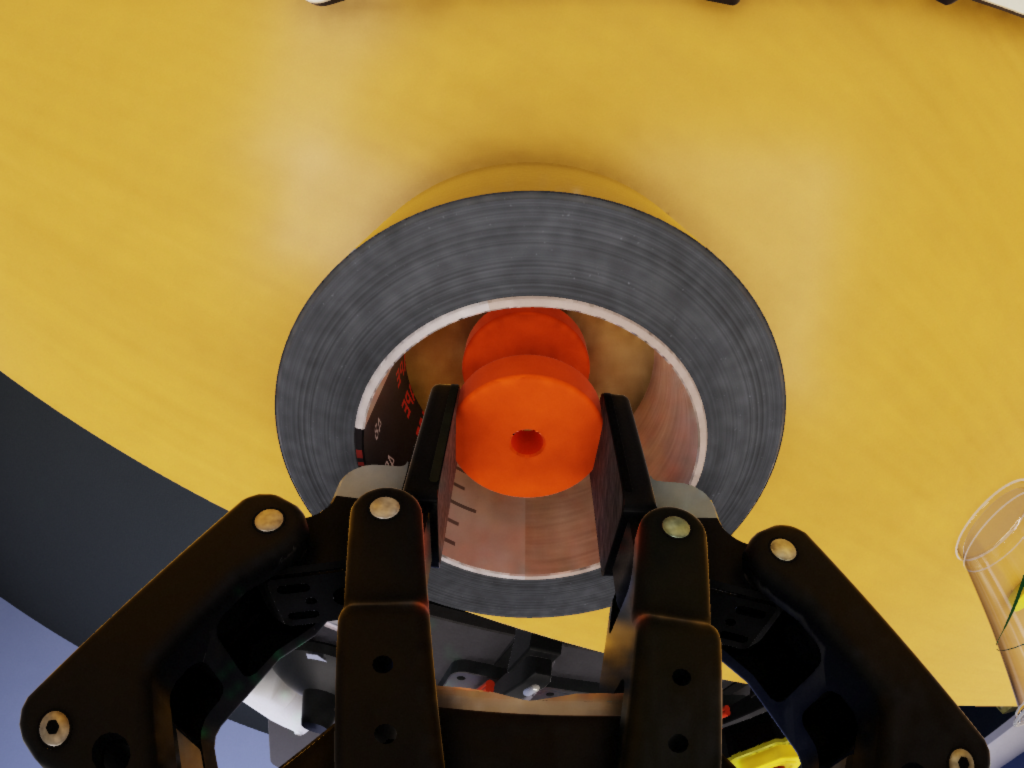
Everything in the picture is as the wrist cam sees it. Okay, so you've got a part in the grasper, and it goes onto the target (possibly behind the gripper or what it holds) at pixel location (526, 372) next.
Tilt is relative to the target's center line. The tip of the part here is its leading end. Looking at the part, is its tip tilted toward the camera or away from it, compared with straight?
toward
